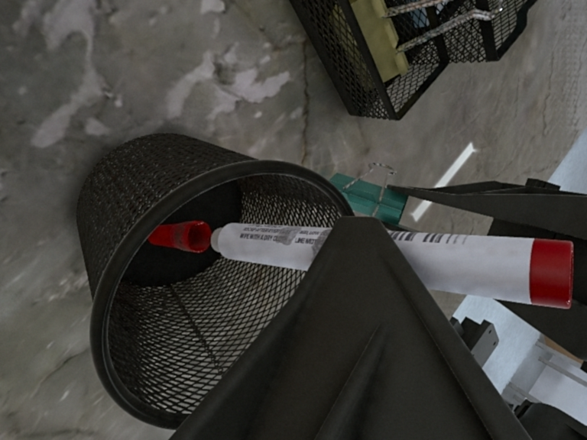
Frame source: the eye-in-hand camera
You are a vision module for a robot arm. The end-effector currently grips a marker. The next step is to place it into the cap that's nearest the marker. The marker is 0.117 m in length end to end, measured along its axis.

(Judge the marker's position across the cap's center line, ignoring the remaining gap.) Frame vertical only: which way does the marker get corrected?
Toward the top
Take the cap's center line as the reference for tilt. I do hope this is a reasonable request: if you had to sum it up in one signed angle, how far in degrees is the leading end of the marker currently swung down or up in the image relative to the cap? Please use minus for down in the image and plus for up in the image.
+2.1°
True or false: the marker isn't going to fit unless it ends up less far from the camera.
False
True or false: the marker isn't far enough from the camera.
True
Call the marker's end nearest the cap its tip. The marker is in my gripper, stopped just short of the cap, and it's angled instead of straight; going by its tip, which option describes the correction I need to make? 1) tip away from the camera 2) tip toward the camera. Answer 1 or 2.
2
